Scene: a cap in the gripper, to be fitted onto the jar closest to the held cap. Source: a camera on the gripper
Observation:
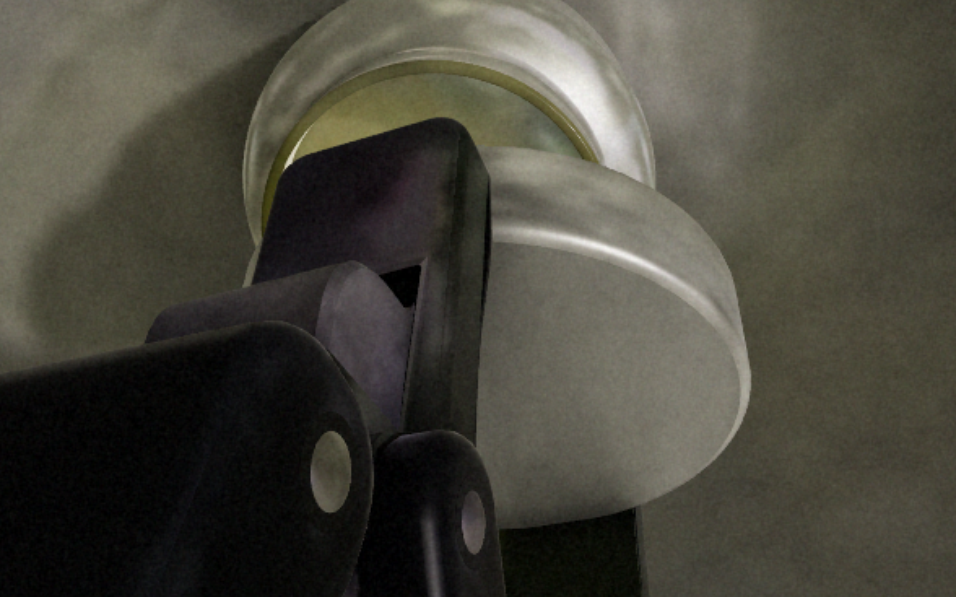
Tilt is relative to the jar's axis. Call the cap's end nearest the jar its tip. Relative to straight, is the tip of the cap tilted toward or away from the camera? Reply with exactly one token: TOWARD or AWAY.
TOWARD

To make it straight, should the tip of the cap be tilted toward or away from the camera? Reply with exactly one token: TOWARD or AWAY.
AWAY

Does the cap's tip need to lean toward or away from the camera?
It needs to lean away from the camera.

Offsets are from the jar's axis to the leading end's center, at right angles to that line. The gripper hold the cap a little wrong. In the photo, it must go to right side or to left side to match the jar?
Left side

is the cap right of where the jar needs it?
yes

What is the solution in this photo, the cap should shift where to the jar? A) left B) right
A

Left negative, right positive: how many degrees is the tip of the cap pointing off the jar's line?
-4°

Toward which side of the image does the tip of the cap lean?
Left

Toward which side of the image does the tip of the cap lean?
Left
